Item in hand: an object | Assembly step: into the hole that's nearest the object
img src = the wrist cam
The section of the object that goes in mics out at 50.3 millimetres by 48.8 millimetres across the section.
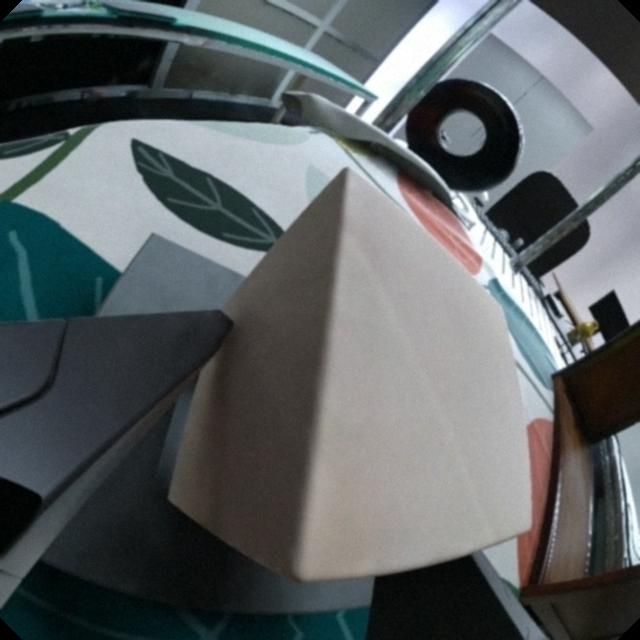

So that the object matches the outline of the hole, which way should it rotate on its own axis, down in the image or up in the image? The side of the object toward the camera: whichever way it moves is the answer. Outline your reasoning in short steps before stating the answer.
Across its leading end, its midline runs from (268, 522) to (298, 343)
Matched to the hole, that would run from (265, 522) to (299, 344)
So it's rolled about 2° down in the image
Final answer: up
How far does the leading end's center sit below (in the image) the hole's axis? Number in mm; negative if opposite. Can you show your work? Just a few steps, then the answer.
Leading end at (283, 426), hole at (255, 428)
Gap along the axis ≈ 16.7 mm
Pushed straight in, it lands at (259, 438)
Its miss has a component of 10.3 px down in the image
Scale that way ≈ 3.29 px/mm
Offset = 10.3 / 3.29 = 3.1 mm
Final answer: +3.1
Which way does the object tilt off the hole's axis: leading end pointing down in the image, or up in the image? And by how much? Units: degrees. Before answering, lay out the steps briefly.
Leading end at (283, 426)
50 mm back along its center line: (465, 372)
If it were straight, that would be at (446, 335)
The difference has a component of 41.7 px down in the image
At about 7.12 px/mm, that's 41.7 / 7.12 = 5.9 mm
Its back end leans asin(5.9 / 50) = 7° that way, so its leading end points up in the image
Final answer: up, 7 deg
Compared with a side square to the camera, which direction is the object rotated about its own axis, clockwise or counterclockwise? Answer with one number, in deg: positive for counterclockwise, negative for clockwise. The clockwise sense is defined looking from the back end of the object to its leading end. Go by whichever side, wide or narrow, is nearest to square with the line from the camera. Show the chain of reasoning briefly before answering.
Across its leading end, its midline runs from (268, 522) to (298, 343)
Square to the camera, that would run from (308, 517) to (262, 335)
So it's rolled about 26° clockwise
Final answer: -26
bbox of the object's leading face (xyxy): [166, 307, 360, 528]
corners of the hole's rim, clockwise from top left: (202, 330), (330, 381), (317, 522), (152, 487)
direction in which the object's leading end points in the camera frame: [-0.59, 0.40, 0.71]
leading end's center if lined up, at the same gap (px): (279, 415)
